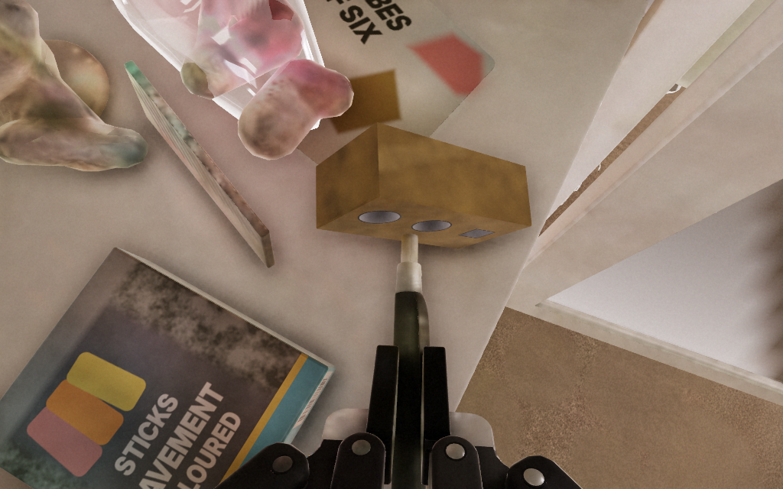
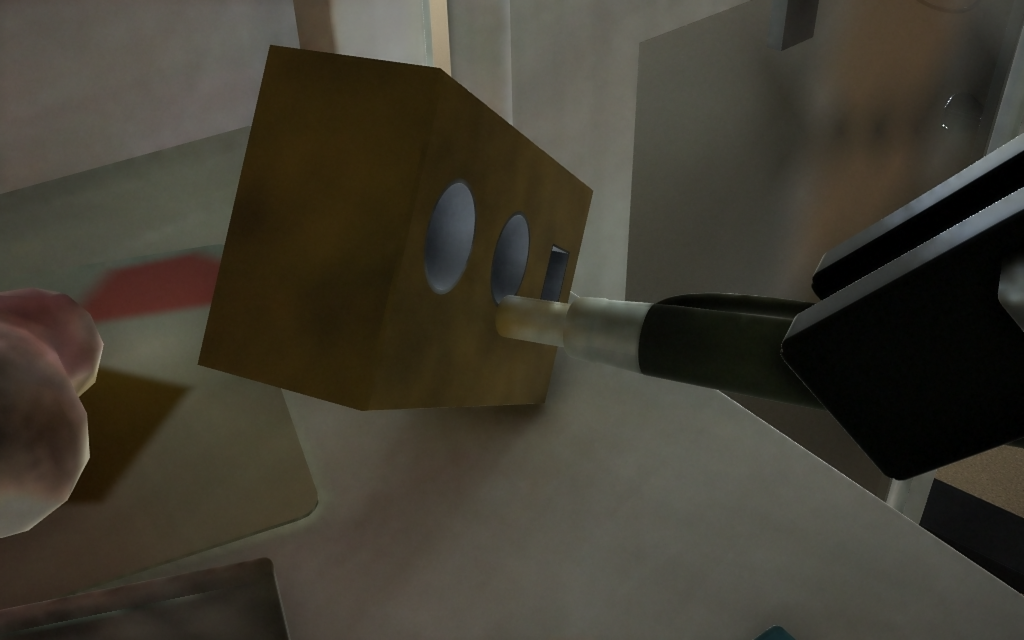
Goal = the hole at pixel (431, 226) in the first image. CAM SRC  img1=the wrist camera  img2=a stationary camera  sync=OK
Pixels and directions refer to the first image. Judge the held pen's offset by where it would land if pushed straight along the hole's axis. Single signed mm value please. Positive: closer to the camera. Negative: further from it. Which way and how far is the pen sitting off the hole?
-4.0
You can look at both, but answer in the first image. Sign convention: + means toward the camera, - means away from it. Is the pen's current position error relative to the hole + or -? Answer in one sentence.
The error is -.
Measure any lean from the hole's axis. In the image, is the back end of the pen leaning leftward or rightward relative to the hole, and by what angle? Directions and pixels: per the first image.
Leftward, 3°
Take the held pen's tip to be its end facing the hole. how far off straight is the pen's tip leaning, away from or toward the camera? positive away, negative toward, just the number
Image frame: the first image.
+7°
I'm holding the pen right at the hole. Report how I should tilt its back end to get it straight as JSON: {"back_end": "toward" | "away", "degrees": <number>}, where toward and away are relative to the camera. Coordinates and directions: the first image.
{"back_end": "away", "degrees": 7}
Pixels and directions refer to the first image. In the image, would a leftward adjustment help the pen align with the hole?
No
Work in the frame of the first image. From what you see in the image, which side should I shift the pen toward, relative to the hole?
The right
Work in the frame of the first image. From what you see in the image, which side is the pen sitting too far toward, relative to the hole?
The left
